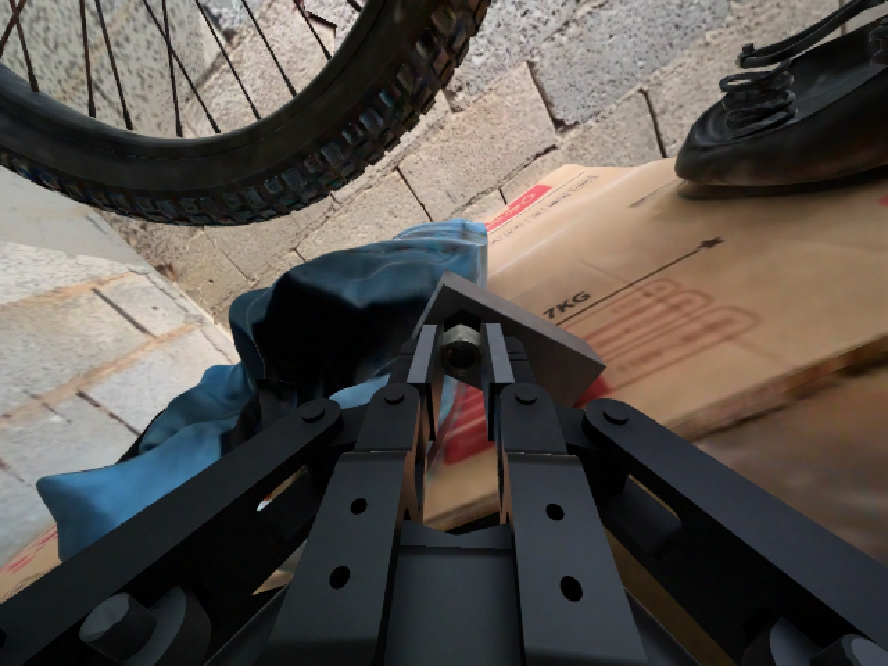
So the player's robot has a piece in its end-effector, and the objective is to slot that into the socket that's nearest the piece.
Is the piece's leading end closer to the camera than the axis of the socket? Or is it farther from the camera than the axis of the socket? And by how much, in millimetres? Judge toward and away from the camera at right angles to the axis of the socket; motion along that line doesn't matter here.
2 mm closer

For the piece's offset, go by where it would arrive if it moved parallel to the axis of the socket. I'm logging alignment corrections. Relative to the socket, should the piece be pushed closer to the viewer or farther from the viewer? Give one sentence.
It should be pushed farther from the viewer.
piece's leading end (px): (461, 342)
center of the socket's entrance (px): (462, 330)
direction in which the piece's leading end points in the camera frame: [0.05, -0.48, 0.87]
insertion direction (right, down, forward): [0.04, -0.42, 0.91]
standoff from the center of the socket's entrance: 15 mm
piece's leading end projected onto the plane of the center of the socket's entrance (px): (460, 326)
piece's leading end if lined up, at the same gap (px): (463, 346)
